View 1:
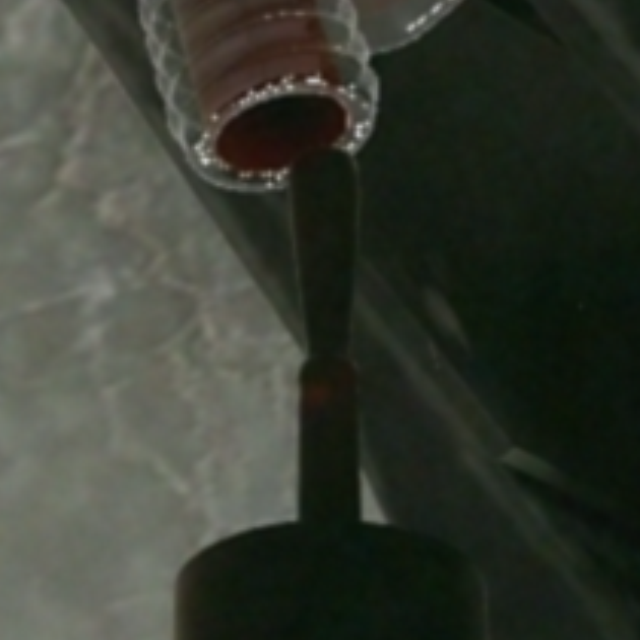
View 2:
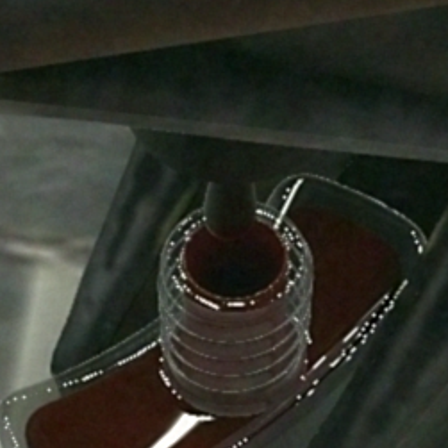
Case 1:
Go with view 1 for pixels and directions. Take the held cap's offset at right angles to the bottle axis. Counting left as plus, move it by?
1.9 mm
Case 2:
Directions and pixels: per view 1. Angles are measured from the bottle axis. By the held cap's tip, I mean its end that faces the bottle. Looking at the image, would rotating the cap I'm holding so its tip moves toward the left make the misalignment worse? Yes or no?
No
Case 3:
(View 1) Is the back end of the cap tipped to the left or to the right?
left
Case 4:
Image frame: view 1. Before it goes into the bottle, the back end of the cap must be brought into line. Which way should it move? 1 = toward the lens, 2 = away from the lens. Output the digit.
2
